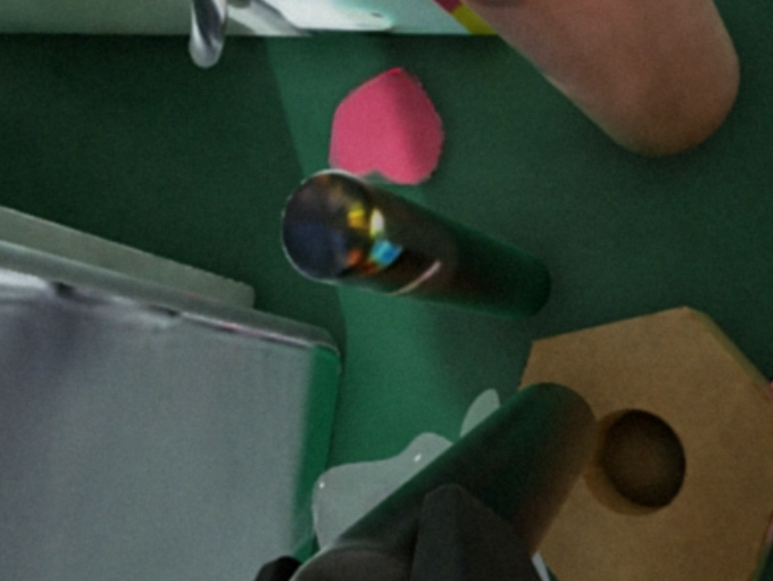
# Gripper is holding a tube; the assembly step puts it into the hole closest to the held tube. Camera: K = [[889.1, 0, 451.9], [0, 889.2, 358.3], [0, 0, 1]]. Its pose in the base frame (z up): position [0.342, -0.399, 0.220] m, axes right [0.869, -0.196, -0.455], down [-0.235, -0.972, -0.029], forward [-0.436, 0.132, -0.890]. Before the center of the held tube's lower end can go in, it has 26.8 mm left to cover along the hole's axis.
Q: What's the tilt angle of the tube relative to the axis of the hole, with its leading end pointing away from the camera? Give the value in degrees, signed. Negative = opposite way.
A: 8
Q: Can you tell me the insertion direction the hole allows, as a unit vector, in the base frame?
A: [0.00, 0.00, -1.00]
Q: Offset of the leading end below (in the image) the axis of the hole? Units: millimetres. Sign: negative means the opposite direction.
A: -9.9
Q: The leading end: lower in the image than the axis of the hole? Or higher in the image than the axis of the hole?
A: higher
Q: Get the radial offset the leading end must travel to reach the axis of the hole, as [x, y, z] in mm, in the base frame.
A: [7.3, -10.0, 0.0]
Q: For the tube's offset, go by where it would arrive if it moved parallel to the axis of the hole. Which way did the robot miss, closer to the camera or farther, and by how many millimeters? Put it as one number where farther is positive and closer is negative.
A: +7.5 mm
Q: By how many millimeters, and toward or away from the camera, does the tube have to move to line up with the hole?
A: 7.5 mm toward the camera.
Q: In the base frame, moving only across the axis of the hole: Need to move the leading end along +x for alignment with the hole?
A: yes
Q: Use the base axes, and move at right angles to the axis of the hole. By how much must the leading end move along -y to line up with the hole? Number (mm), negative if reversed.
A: 10.0
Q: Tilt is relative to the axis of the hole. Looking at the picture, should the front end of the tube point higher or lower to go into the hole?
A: lower
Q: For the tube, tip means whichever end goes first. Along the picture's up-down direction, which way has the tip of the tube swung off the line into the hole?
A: Upward
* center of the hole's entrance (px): [631, 462]
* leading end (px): [549, 429]
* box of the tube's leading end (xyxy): [501, 381, 598, 477]
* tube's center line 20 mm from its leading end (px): [528, 453]
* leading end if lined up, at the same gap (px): [594, 472]
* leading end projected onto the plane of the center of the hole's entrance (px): [591, 424]
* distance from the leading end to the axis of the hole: 12.4 mm
